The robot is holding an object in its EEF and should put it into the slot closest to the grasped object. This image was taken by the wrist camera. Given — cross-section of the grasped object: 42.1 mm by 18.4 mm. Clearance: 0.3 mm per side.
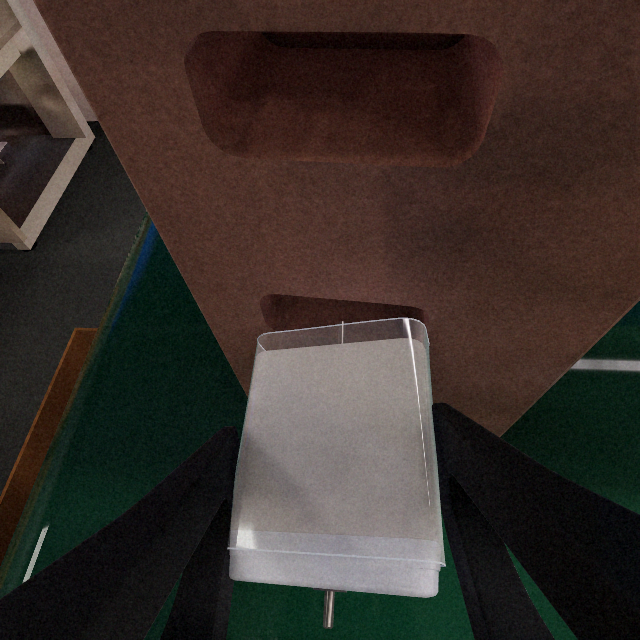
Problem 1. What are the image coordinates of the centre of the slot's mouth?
(342, 321)

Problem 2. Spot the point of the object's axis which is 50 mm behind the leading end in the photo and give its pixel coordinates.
(332, 540)

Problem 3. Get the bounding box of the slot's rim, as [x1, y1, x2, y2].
[259, 294, 429, 344]

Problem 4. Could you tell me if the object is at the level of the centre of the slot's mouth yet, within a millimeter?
yes

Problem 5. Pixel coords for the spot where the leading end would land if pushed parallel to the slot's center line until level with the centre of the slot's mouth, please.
(342, 320)

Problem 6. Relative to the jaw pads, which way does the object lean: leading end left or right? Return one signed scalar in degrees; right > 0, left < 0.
6

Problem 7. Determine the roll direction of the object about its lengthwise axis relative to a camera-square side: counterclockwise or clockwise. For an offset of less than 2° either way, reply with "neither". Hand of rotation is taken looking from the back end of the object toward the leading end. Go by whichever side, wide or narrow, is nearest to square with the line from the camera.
counterclockwise

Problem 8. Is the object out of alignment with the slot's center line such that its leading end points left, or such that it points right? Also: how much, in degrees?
left, 4°

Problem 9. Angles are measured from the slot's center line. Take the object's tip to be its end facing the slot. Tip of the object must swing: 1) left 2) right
2

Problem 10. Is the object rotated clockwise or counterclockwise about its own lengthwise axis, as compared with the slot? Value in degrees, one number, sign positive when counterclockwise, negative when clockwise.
15

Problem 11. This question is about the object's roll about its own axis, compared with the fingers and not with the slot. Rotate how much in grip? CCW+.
-16°

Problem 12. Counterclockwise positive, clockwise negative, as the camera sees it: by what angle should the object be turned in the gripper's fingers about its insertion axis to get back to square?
-16°

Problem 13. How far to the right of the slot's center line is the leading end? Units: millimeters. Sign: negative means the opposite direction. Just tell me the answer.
0.1

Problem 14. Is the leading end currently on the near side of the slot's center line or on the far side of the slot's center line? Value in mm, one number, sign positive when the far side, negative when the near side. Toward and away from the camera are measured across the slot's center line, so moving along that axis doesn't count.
-0.1

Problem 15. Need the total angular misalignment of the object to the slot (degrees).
4°
